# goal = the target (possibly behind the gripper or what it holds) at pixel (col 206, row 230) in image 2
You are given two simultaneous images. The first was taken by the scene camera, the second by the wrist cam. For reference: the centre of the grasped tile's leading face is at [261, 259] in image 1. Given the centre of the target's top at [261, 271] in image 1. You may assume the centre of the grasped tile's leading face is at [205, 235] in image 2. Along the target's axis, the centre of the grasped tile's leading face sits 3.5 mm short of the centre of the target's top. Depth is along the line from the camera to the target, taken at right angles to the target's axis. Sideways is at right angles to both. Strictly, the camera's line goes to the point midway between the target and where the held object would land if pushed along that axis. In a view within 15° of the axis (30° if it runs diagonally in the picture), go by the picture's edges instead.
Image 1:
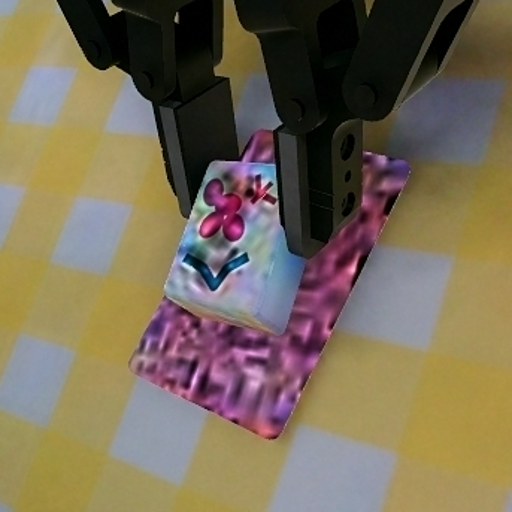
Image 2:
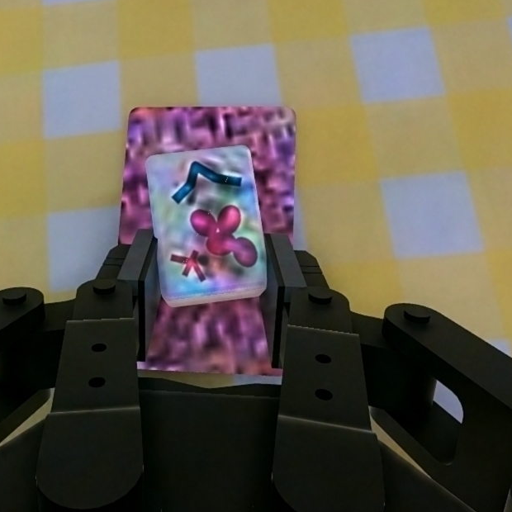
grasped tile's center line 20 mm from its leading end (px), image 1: [230, 231]
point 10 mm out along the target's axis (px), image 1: [247, 258]
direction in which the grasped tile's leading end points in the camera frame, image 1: [0.47, 0.32, 0.82]
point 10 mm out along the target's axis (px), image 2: [206, 222]
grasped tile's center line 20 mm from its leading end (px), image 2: [205, 219]
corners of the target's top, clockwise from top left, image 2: [129, 102], [296, 106], [296, 379], [106, 367]
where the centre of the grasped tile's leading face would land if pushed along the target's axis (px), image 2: [205, 237]
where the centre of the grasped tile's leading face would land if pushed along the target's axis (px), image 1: [265, 264]
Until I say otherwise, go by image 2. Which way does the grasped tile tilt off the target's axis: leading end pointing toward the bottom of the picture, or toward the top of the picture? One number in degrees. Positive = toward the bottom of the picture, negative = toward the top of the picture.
0
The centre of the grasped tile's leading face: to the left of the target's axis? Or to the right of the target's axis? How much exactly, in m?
0.000 m
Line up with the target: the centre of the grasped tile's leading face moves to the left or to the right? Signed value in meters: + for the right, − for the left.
0.000
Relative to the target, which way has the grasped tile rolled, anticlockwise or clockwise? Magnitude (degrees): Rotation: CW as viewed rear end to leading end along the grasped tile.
anticlockwise, 9°
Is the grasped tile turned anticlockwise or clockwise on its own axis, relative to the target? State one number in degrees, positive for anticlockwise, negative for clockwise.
9
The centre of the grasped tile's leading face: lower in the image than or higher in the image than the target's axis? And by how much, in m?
lower, 0.002 m
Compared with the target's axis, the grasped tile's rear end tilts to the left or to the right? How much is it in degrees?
0°
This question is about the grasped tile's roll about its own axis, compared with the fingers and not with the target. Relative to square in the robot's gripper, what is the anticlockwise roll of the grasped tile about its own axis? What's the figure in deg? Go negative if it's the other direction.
9
